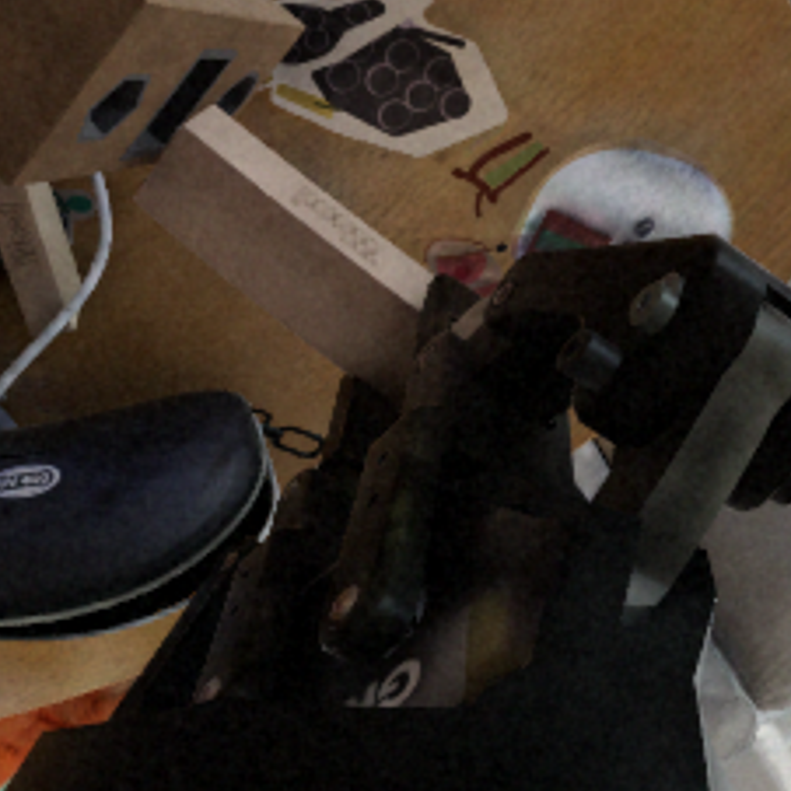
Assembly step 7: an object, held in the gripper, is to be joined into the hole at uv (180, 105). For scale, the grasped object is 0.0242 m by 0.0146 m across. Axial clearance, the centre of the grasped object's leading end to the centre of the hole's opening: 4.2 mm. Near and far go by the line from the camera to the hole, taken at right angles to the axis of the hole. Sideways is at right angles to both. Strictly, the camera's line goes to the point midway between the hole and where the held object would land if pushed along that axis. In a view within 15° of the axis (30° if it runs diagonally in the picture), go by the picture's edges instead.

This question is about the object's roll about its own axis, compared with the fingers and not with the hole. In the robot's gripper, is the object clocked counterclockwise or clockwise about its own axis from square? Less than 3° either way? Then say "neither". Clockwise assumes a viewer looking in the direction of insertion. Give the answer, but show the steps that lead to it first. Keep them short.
Across its leading end, its midline runs from [147, 188] to [198, 112]
Square in the fingers, that would run from [142, 191] to [203, 110]
So it's rolled about 12° counterclockwise
Answer: Counterclockwise
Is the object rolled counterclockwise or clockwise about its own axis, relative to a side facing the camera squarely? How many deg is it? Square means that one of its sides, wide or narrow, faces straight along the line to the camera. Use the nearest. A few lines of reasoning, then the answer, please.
Across its leading end, its midline runs from [147, 188] to [198, 112]
Square to the camera, that would run from [136, 193] to [208, 110]
So it's rolled about 35° counterclockwise
Answer: Counterclockwise, 35°
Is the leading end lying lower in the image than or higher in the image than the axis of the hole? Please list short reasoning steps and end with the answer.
Leading end at [172, 151], hole at [180, 105]
Gap along the axis ≈ 4.2 mm
Pushed straight in, it lands at [159, 139]
Its miss has a component of 39.7 px down in the image
Scale that way ≈ 4.58 px/mm
Offset = 39.7 / 4.58 = 8.7 mm
Answer: Lower
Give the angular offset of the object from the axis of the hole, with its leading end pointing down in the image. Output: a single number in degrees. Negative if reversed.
3
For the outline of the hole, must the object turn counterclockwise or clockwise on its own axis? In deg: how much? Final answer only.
Clockwise, 15°
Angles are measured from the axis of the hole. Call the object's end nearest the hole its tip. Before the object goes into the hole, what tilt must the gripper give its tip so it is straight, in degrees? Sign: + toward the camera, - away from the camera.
-7°
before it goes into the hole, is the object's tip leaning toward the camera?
yes
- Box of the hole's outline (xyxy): [128, 58, 230, 151]
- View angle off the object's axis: 80°
